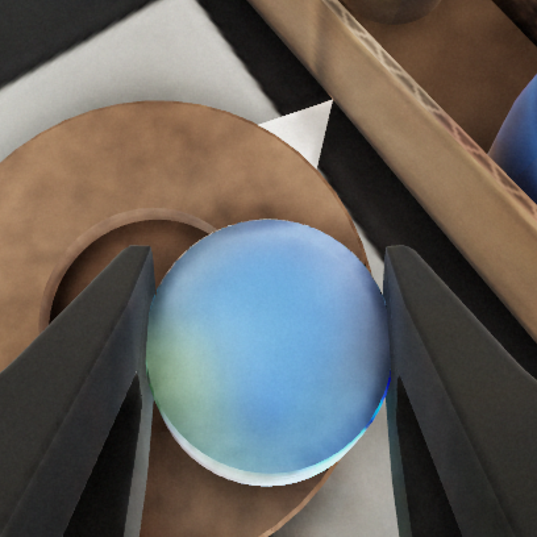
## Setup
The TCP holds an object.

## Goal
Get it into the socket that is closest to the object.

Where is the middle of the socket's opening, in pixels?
[148, 315]
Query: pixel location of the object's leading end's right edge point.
[381, 359]
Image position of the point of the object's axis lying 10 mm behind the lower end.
[269, 341]
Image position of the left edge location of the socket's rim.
[39, 315]
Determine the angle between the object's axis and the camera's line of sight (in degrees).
11
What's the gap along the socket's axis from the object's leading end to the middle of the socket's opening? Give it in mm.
Can't tell exactly from nearly end-on: roughly 0 to 13 mm. A side view would help.
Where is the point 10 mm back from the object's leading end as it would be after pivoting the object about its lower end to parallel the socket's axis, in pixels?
[268, 351]
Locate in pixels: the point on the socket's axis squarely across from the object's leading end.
[143, 306]
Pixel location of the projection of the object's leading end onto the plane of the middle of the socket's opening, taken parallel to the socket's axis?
[265, 365]
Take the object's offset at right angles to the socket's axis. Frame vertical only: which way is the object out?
Toward the bottom
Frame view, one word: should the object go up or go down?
up
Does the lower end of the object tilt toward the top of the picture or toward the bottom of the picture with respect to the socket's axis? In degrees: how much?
6 degrees down
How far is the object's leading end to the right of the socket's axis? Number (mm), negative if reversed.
+15.6
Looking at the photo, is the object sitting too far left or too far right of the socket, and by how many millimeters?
Too far right, 15.6 mm
